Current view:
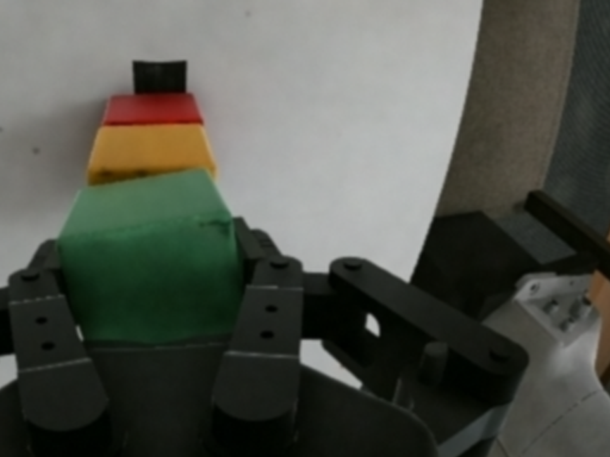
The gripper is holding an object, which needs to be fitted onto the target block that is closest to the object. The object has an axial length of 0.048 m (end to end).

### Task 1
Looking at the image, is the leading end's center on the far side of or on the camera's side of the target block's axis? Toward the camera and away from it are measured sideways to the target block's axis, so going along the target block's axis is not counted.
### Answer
Far side
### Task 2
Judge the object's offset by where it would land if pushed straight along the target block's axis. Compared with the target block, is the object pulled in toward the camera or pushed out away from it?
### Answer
Pushed out
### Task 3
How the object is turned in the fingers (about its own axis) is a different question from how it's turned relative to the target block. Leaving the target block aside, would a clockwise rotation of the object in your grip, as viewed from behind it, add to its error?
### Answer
No
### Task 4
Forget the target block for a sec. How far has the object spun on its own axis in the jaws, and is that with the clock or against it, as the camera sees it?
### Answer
7 degrees against the clock
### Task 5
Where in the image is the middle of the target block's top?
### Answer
(153, 224)
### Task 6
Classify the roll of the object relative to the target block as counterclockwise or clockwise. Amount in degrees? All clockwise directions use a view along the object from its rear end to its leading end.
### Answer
Counterclockwise, 8 deg
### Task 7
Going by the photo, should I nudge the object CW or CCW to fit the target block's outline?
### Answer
Nudge it 8° CW.
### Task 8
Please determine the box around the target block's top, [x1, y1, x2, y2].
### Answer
[86, 166, 216, 274]
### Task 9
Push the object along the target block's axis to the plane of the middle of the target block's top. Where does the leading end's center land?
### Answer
(153, 229)
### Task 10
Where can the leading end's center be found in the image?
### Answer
(153, 237)
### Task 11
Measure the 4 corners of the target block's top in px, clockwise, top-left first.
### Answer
(86, 170), (216, 166), (212, 270), (97, 274)
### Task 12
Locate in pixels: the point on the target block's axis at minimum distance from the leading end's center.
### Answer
(153, 232)
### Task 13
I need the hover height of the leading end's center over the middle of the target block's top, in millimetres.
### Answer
5.4 mm
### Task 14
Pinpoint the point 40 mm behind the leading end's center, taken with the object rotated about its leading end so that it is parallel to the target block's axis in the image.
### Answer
(156, 310)
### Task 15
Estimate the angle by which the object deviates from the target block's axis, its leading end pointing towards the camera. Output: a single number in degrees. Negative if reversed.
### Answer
-10
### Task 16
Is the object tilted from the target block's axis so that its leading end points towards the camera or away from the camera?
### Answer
Away
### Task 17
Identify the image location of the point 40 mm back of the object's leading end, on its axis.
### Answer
(156, 291)
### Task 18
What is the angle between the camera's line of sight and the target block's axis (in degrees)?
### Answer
32 deg
